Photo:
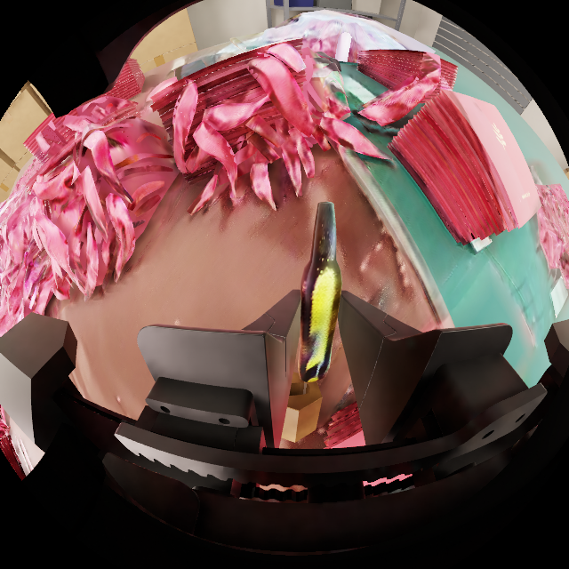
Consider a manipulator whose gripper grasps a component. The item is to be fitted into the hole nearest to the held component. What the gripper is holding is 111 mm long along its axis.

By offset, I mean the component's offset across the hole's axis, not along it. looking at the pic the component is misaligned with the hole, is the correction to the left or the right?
to the left

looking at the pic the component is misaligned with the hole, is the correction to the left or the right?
to the left

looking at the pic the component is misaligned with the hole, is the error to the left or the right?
to the right

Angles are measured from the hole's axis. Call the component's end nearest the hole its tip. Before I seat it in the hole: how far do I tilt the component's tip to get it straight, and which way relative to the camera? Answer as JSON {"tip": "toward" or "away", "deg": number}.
{"tip": "toward", "deg": 14}

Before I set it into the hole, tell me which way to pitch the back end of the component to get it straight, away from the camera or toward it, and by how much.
Away from the camera by 14°

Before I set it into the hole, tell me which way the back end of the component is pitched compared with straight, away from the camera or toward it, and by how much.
Toward the camera by 14°

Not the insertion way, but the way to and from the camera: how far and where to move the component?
7.4 mm closer to the camera

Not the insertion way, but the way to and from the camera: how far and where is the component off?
7.4 mm too far from the camera

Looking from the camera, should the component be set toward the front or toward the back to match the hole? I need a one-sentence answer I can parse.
It should be set toward the front.
